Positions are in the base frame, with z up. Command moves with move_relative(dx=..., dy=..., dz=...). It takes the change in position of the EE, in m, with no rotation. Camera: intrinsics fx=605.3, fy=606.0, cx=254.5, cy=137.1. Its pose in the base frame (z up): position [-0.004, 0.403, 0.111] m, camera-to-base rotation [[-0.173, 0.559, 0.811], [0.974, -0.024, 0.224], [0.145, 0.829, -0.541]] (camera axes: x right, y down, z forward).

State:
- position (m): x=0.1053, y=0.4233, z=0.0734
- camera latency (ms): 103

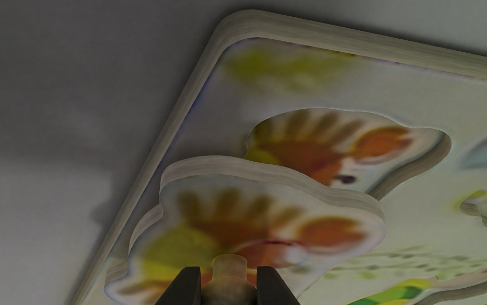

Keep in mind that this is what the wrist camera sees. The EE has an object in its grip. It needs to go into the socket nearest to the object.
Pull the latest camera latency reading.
103 ms

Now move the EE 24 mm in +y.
move_relative(dx=0.0000, dy=0.0240, dz=0.0000)
